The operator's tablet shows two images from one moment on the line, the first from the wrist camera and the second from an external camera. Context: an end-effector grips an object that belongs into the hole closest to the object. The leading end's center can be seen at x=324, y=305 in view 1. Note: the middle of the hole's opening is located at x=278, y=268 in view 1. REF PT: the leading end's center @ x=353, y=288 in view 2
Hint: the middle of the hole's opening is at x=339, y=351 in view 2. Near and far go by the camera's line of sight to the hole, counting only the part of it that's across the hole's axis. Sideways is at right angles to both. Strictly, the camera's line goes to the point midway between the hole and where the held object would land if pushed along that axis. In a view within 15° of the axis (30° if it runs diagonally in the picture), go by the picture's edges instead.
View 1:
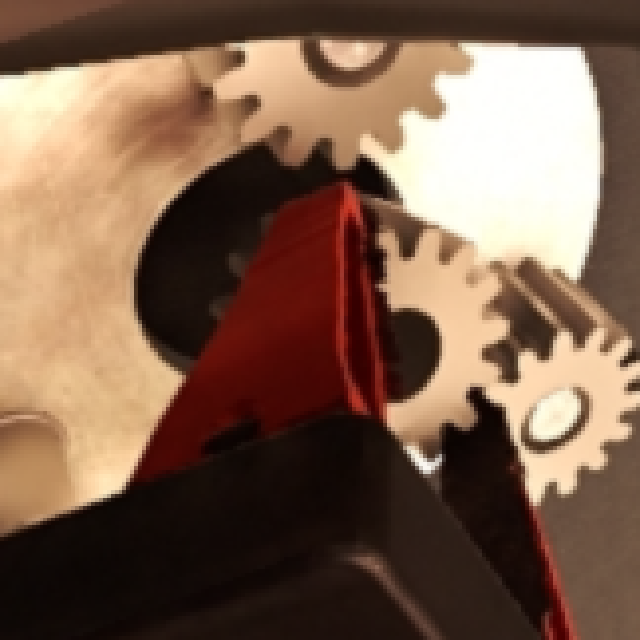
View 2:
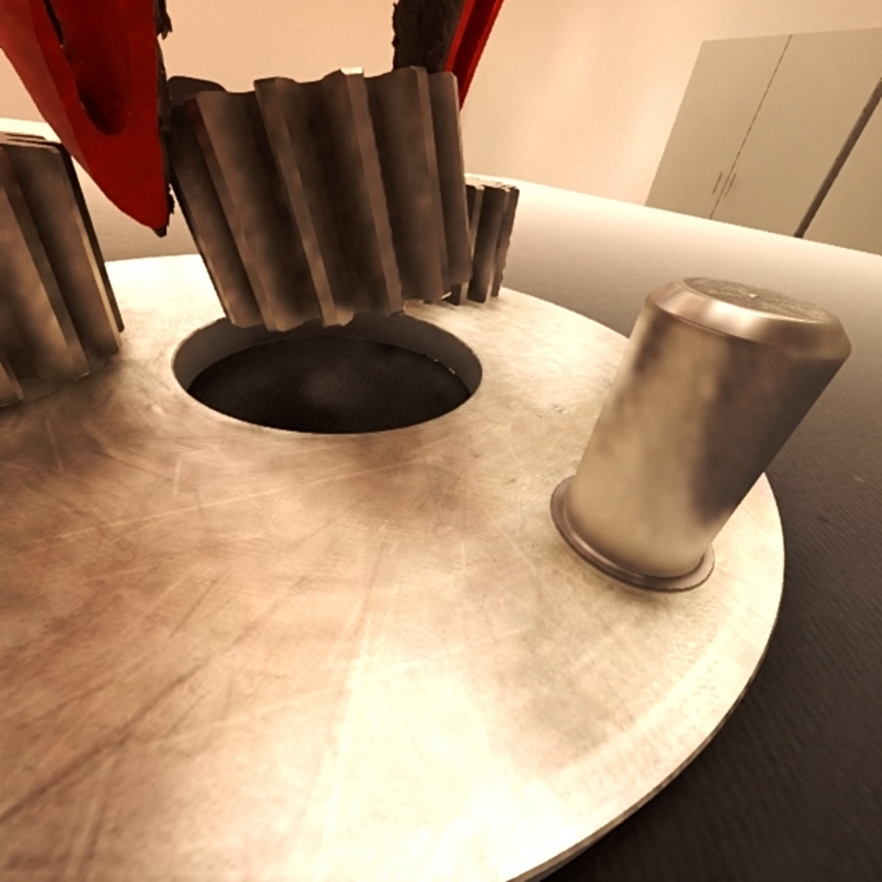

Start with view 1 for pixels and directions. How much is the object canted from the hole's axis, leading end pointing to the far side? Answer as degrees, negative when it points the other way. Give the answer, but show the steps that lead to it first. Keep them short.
Leading end at x=324, y=305
10 mm back along its center line: x=351, y=324
If it were straight, that would be at x=346, y=338
The difference has a component of 7.0 px to the near side
At about 4.43 px/mm, that's 7.0 / 4.43 = 1.6 mm
Its tail end leans asin(1.6 / 10) = 9° that way, so its leading end points to the far side
Answer: 9
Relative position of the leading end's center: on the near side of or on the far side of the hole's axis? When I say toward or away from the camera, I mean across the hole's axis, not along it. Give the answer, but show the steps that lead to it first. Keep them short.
View 1: leading end at x=324, y=305, hole at x=278, y=268
View 2: leading end at x=353, y=288, hole at x=339, y=351
Let g be the gap along the axis, d the offset away from view 1's camera, and s the offset to the right in view 1
s ≈ 2.9 mm
In view 1 it looks 9.8 mm out along the axis: 0.62 g + 0.79 d - 0.01 s = 9.8
In view 2 it looks 10.8 mm out along the axis: 0.91 g + 0.23 d + 0.33 s = 10.8
Solving: g = 9.6 mm, d = 4.9 mm
Answer: Far side
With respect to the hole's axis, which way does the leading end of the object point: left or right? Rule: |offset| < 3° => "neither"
Left
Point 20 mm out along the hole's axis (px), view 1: x=320, y=331
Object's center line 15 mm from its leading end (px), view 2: x=329, y=189
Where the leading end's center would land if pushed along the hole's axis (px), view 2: x=352, y=340
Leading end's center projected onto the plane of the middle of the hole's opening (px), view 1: x=304, y=277
